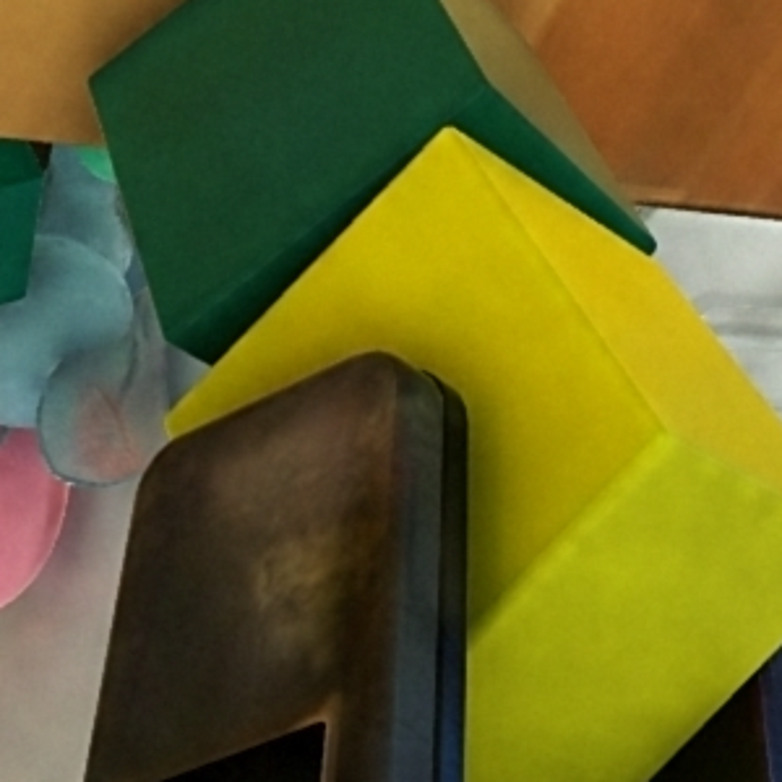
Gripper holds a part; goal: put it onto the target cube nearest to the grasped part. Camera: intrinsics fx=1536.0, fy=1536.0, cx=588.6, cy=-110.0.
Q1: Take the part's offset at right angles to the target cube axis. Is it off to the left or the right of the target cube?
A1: left

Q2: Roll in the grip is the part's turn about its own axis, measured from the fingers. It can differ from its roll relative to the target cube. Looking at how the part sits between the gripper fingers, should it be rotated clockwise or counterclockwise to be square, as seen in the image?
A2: Clockwise

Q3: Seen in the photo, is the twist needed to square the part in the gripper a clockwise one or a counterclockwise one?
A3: It's a clockwise twist.

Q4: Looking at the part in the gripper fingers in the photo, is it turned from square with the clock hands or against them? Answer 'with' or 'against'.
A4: against

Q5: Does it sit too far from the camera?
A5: Yes.

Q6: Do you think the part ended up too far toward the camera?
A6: No

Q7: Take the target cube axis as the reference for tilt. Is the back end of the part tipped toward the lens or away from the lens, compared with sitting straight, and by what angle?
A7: Toward the lens, 2°

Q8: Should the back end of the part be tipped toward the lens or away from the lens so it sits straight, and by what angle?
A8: Away from the lens, 2°

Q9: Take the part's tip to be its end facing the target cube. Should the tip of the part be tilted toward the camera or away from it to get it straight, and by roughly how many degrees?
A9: Toward the camera, 2°

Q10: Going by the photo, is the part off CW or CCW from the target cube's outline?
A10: It's off 6° CCW.

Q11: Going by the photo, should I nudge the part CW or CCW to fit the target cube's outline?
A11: Nudge it 6° CW.

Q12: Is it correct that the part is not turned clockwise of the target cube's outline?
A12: Yes

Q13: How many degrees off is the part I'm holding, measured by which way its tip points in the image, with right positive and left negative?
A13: -4°
